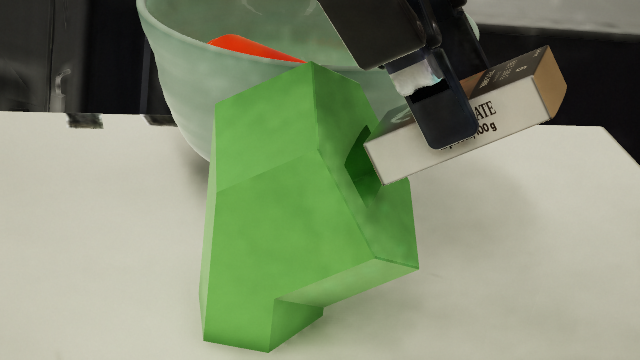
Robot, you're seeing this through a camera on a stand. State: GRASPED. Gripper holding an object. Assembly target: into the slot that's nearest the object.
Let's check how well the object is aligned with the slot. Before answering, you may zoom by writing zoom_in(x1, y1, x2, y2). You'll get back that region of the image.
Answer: zoom_in(230, 0, 580, 350)
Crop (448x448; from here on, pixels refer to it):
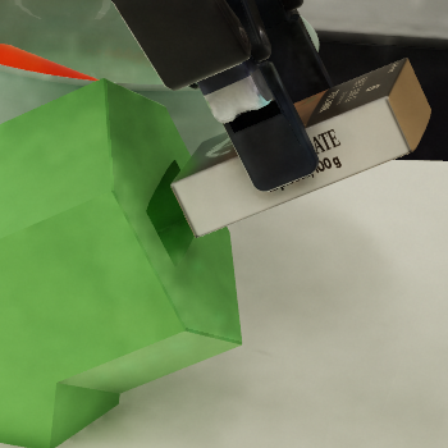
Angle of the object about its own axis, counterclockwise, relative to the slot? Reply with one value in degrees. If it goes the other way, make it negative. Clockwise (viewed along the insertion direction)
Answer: -3.1
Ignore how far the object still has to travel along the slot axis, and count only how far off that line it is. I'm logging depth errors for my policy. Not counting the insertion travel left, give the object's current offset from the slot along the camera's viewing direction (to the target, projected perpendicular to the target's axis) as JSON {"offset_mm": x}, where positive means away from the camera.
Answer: {"offset_mm": -6.8}
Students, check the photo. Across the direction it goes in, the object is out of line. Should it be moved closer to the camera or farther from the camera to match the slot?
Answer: Farther
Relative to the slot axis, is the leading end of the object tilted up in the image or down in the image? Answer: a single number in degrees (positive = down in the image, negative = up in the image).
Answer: -0.9
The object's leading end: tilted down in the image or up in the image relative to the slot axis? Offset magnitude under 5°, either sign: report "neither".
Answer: neither
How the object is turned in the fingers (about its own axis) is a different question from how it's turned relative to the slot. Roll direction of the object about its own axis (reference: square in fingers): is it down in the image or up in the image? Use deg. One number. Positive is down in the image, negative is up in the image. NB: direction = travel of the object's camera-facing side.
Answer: -1.7
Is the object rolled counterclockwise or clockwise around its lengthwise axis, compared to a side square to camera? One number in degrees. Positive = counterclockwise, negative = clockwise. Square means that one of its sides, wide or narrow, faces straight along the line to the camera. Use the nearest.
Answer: 11.0
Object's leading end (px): (199, 190)
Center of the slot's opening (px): (175, 212)
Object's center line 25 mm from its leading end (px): (269, 162)
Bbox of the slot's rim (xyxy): [144, 157, 204, 271]
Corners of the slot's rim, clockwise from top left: (173, 157), (204, 216), (177, 271), (144, 208)
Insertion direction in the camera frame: [-0.87, 0.37, 0.33]
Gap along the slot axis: 0.0123 m
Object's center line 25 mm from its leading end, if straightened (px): (268, 160)
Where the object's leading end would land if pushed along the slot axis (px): (165, 205)
